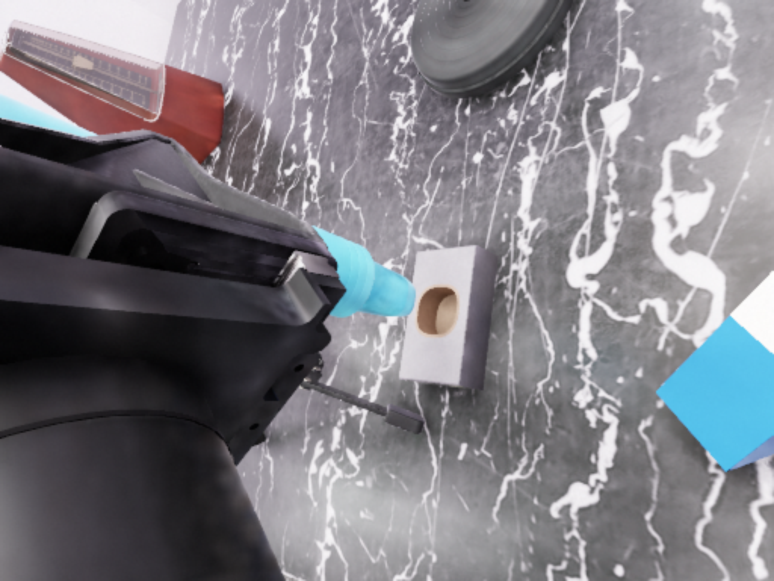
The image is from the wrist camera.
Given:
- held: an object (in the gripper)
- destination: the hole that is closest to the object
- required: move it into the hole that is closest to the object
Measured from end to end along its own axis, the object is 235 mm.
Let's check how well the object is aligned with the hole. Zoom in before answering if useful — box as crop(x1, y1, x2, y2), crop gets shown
crop(300, 210, 500, 410)
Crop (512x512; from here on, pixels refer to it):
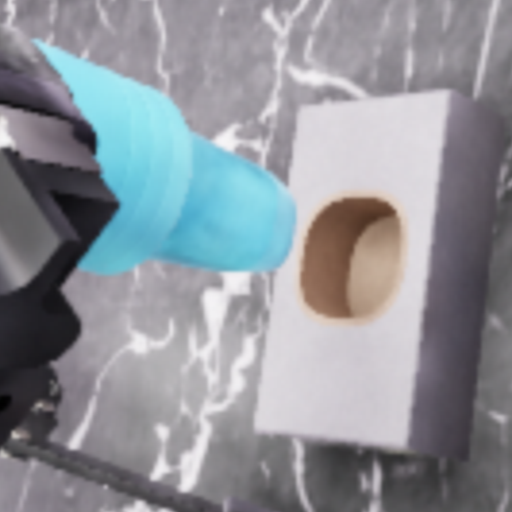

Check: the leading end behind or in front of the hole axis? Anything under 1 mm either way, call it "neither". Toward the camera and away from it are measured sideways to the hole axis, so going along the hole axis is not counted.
In front

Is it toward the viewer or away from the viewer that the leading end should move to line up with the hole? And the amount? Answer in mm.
Away, 8.6 mm

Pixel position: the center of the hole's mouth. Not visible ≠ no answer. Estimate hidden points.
(349, 257)

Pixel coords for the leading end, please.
(269, 230)

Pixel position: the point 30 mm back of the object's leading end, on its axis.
(152, 190)

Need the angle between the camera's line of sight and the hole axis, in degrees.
41°

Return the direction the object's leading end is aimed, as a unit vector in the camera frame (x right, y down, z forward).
[0.69, 0.24, 0.69]

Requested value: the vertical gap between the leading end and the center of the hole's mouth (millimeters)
33.3 mm

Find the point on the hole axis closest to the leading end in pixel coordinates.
(239, 219)

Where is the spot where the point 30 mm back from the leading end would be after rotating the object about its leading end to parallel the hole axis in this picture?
(151, 190)

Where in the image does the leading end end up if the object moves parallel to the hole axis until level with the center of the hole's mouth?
(379, 268)
